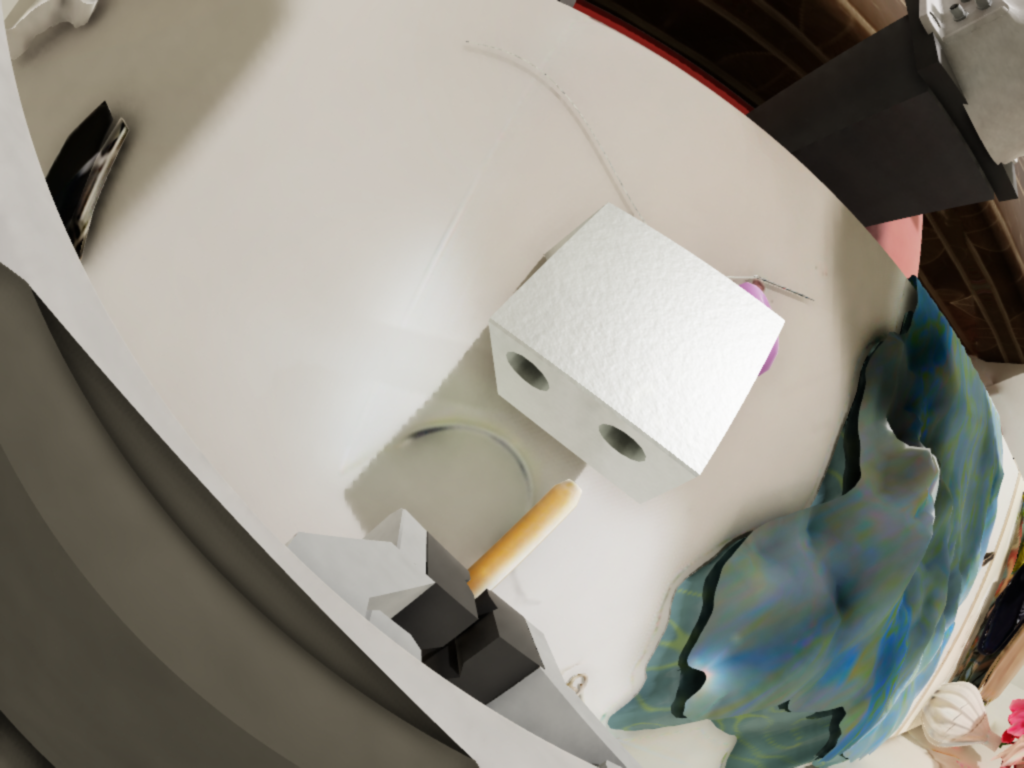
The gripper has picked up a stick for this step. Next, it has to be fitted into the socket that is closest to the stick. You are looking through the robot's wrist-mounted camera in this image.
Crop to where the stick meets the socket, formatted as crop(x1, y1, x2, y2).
crop(410, 380, 690, 660)
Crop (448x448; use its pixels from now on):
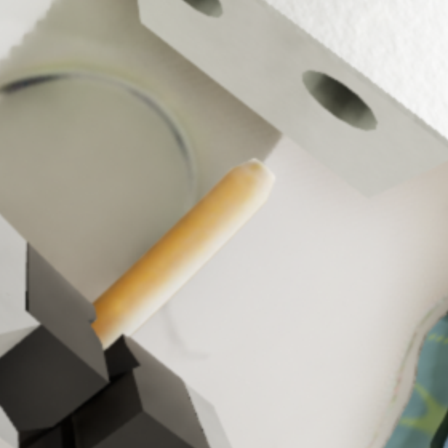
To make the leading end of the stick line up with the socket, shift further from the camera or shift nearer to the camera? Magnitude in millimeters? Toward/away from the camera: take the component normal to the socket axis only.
1.9 mm nearer
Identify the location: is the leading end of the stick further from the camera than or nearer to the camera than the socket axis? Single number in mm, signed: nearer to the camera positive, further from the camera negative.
-1.9
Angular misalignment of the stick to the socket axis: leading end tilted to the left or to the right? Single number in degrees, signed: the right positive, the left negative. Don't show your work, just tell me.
5
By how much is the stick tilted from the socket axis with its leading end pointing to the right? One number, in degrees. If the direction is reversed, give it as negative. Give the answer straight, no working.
5
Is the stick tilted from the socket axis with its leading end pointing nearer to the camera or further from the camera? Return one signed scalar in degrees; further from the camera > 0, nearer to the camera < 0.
0
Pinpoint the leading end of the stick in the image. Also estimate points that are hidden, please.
(264, 168)
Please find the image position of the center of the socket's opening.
(339, 101)
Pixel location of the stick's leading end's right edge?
(279, 183)
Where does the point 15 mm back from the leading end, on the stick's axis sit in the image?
(162, 270)
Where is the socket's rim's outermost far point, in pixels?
(329, 112)
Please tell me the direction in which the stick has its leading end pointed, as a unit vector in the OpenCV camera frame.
[0.71, -0.66, 0.26]
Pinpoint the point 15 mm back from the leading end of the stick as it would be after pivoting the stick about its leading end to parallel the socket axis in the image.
(172, 279)
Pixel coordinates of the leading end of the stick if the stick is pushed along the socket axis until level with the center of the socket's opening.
(321, 95)
